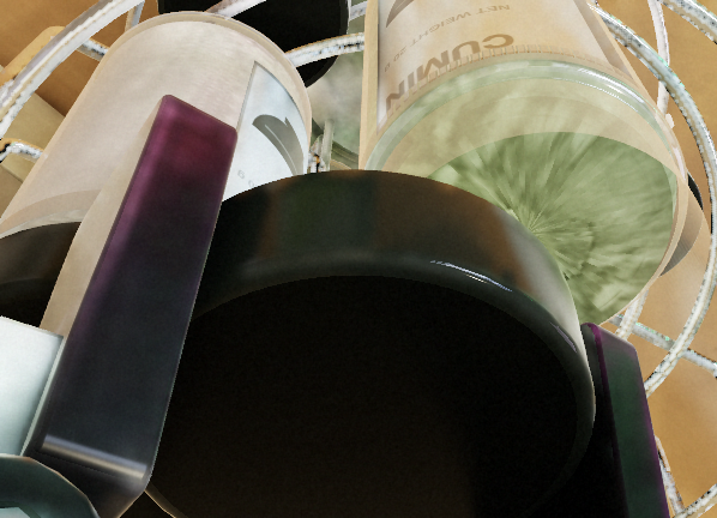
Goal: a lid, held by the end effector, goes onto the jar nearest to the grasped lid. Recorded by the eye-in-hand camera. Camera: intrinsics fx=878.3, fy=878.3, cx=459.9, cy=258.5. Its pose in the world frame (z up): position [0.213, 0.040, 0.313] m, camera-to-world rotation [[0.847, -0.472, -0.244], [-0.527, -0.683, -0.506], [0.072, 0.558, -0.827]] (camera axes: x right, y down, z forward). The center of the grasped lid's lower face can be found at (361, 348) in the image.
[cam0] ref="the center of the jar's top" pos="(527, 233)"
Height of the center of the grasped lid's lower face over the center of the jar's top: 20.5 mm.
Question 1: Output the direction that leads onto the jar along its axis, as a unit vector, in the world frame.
[0.00, 0.00, -1.00]
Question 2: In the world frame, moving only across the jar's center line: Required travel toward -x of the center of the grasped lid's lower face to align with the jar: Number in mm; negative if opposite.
-17
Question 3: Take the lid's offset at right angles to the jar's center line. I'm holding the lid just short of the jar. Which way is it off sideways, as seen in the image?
Left.
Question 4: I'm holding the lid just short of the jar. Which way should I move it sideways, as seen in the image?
Right.
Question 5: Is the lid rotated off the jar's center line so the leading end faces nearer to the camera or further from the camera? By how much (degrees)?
6° nearer
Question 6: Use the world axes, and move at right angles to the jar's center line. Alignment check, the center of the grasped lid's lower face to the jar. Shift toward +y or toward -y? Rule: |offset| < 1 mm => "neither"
-y
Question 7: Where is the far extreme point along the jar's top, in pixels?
(532, 347)
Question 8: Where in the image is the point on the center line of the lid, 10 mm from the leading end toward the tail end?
(360, 422)
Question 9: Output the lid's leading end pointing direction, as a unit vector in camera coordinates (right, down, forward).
[-0.07, -0.64, 0.77]
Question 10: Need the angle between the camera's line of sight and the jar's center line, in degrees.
33
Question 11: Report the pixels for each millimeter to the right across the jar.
8.0
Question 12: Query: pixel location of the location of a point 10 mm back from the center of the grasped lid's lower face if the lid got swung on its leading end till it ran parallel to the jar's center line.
(359, 415)
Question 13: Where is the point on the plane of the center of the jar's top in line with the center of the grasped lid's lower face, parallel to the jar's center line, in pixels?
(365, 242)
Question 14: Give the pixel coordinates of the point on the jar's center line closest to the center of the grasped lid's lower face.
(553, 336)
